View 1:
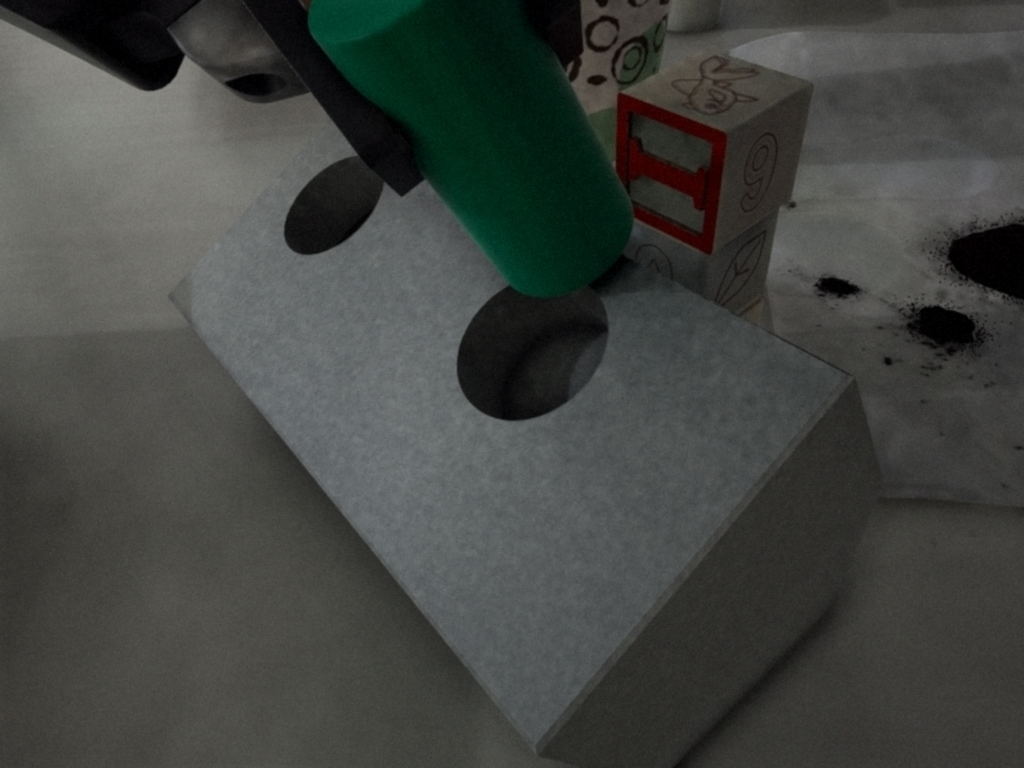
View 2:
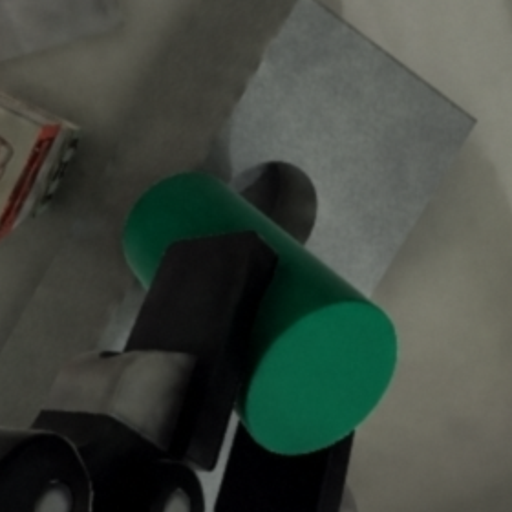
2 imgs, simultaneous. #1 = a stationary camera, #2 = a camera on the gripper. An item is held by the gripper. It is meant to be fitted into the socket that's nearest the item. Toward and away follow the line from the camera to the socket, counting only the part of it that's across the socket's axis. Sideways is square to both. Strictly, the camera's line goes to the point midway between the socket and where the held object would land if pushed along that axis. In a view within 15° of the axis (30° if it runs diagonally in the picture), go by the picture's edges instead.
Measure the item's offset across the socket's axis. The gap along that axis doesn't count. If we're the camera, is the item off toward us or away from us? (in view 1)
away from us
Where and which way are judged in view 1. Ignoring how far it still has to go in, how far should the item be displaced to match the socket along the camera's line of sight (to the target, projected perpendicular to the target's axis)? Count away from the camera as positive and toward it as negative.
-14.7 mm
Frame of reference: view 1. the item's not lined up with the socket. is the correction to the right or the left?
to the left
